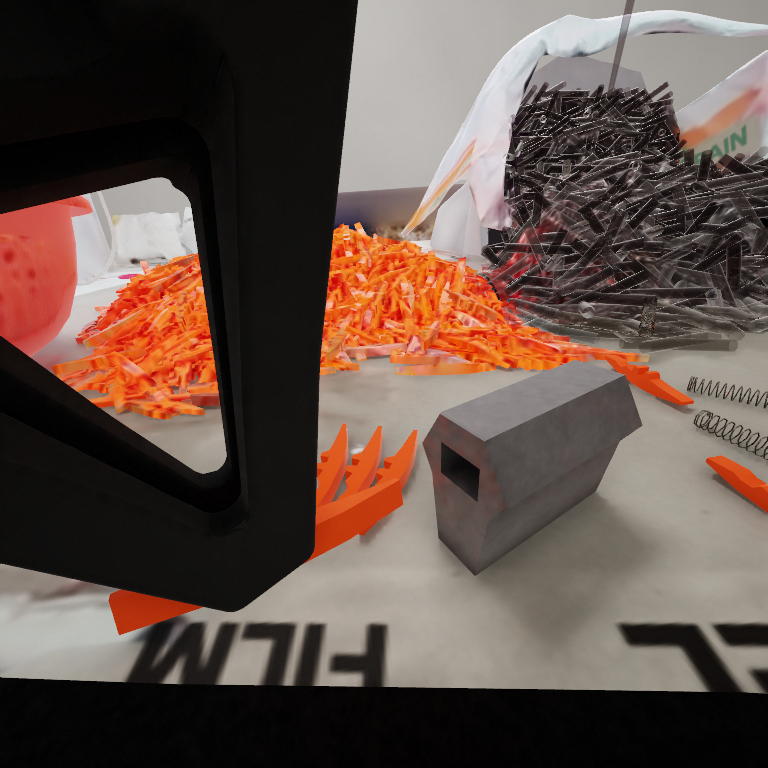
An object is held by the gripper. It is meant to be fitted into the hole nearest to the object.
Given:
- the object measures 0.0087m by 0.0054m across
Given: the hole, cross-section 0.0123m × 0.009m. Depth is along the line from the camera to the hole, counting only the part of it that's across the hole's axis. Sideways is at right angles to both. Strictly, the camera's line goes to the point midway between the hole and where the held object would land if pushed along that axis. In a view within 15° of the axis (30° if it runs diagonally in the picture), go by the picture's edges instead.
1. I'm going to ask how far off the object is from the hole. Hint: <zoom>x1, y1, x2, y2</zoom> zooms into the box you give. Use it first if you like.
<zoom>280, 350, 570, 640</zoom>
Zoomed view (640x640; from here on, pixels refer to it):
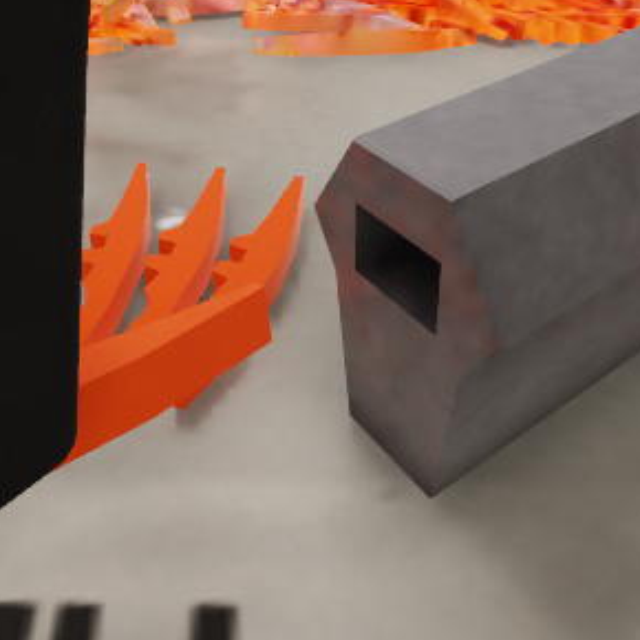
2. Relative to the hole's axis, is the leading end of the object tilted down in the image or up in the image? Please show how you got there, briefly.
Leading end at (264, 312)
10 mm back along its center line: (169, 352)
If it were straight, that would be at (169, 358)
The difference has a component of 5.4 px up in the image
At about 11.99 px/mm, that's 5.4 / 11.99 = 0.5 mm
Its tail end leans asin(0.5 / 10) = 3° that way, so its leading end points down in the image
Answer: Down
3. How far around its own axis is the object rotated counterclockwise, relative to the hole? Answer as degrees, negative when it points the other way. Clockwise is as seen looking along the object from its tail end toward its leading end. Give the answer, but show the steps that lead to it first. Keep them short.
Across its leading end, its midline runs from (260, 284) to (269, 338)
Matched to the hole, that would run from (265, 288) to (264, 334)
So it's rolled about 17° counterclockwise
Answer: 17
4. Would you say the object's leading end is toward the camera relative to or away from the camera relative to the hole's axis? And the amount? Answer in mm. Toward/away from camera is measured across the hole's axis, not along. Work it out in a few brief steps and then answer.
Leading end at (264, 312), hole at (394, 267)
Gap along the axis ≈ 15.7 mm
Pushed straight in, it lands at (393, 249)
Its miss has a component of 6.8 px toward the camera
Scale that way ≈ 5.32 px/mm
Offset = 6.8 / 5.32 = 1.3 mm
Answer: Toward, 1.3 mm
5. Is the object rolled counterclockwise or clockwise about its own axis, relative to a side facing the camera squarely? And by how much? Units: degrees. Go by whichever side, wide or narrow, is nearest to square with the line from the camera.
Clockwise, 29 degrees
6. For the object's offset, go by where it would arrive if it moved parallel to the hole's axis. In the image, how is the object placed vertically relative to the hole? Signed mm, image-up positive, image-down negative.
+1.6 mm
